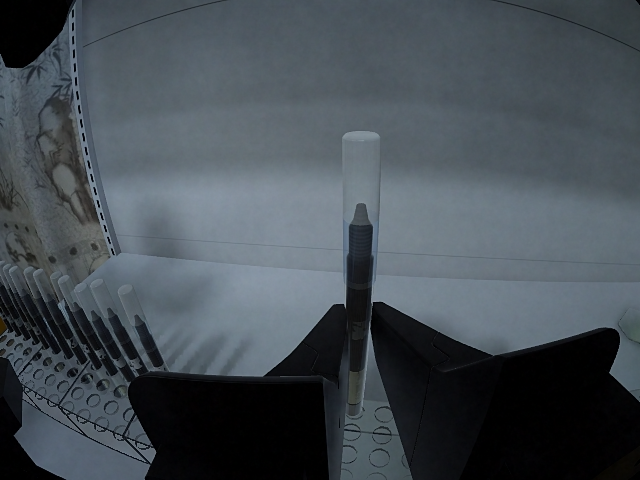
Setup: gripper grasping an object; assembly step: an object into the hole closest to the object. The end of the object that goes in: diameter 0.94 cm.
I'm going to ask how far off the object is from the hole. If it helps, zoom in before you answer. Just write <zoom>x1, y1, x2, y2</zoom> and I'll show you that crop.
<zoom>280, 340, 400, 460</zoom>
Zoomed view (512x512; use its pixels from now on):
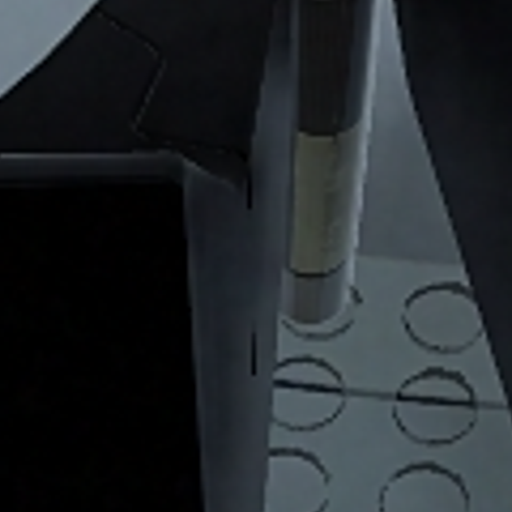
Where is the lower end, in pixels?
(309, 294)
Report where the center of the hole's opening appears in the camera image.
(302, 391)
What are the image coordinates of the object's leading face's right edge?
(350, 296)
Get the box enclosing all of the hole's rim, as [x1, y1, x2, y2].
[261, 356, 344, 426]
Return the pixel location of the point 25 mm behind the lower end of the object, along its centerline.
(316, 187)
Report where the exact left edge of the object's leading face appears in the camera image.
(269, 292)
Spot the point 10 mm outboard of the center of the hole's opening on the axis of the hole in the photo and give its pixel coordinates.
(305, 358)
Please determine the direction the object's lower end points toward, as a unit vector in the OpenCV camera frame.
[0.05, 0.85, 0.52]
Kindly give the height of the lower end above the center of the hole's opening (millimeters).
34
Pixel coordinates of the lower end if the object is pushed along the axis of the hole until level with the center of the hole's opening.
(299, 415)
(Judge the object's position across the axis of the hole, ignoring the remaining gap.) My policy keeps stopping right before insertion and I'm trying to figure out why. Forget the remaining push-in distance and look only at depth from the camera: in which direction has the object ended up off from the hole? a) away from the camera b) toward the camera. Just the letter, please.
b
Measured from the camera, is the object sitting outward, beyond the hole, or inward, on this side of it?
Inward
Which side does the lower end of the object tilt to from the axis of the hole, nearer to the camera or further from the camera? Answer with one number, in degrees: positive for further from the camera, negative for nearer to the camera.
3.8
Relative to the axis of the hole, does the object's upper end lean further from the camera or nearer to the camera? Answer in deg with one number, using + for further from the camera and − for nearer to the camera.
-3.8
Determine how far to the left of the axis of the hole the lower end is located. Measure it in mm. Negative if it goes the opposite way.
0
